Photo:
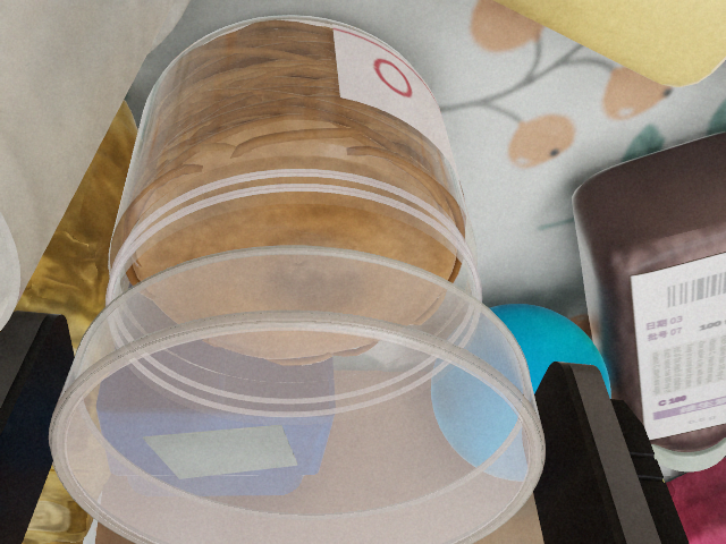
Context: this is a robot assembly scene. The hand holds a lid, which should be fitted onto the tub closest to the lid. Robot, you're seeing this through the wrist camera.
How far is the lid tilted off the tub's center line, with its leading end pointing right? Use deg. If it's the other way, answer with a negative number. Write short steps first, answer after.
Leading end at (305, 411)
10 mm back along its center line: (303, 458)
If it were straight, that would be at (307, 460)
The difference has a component of 4.2 px left
At about 5.64 px/mm, that's 4.2 / 5.64 = 0.7 mm
Its rear end leans asin(0.7 / 10) = 4° that way, so its leading end points right
So: 4
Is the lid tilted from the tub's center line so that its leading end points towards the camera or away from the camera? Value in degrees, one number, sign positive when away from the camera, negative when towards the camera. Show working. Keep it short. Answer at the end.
If it were straight, the lid would be seen about 60° from end-on
It's seen about 55° from end-on
Its rear end leans 60 - 55 = 5° towards the camera, so its leading end points away from the camera
So: 5
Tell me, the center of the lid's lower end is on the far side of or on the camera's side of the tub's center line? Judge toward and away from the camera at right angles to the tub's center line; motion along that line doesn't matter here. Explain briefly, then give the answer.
Leading end at (305, 411), tub at (299, 326)
Gap along the axis ≈ 24.2 mm
Pushed straight on, it lands at (302, 310)
Its miss has a component of 16.0 px towards the camera
Scale that way ≈ 2.82 px/mm
Offset = 16.0 / 2.82 = 5.7 mm
So: Camera's side
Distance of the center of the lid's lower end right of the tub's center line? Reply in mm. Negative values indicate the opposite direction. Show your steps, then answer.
Leading end at (305, 411), tub at (299, 326)
Gap along the axis ≈ 24.2 mm
Pushed straight on, it lands at (302, 310)
Its miss has a component of 3.5 px right
Scale that way ≈ 4.65 px/mm
Offset = 3.5 / 4.65 = 0.8 mm
So: 0.8
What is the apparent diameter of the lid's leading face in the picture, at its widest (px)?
457 px
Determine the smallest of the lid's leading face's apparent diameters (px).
271 px
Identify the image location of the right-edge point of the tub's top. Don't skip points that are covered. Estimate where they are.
(480, 319)
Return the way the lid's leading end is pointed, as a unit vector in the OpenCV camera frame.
[-0.01, -0.69, 0.73]
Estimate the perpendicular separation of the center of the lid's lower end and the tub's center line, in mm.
5.7 mm
